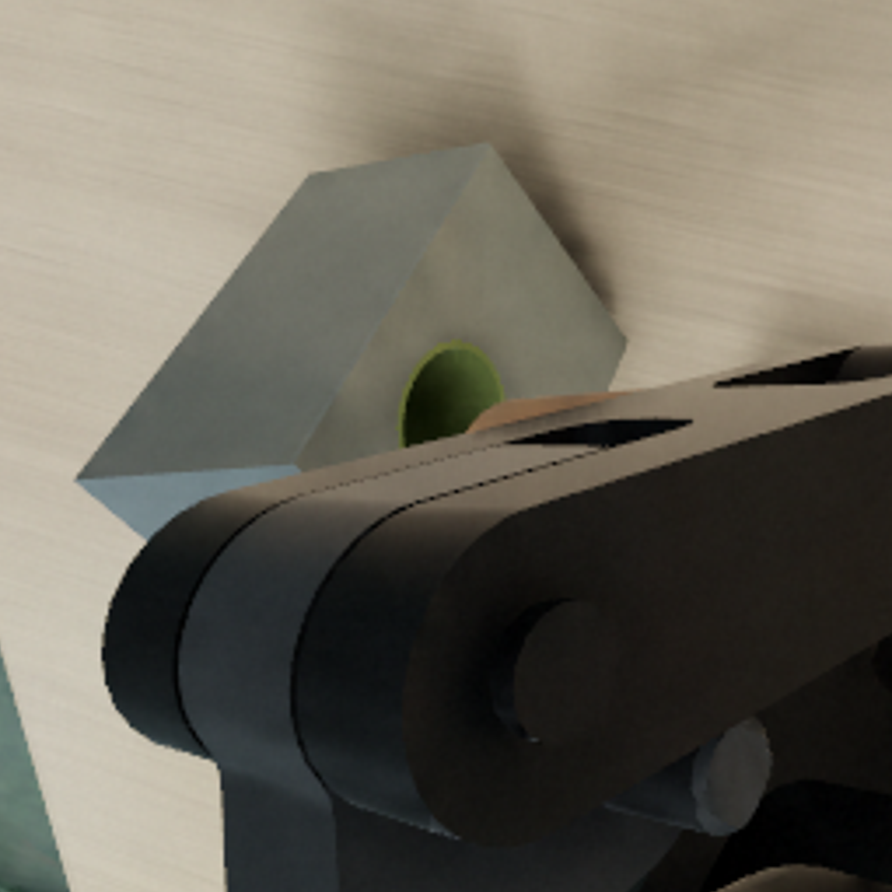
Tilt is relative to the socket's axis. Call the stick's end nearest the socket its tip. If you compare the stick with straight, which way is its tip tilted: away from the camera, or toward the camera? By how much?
Away from the camera, 12 degrees
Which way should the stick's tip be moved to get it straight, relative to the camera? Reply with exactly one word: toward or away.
toward
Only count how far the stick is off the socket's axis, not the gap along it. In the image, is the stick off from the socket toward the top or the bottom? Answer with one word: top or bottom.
bottom
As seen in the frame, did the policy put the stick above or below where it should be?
Below
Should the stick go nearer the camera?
No
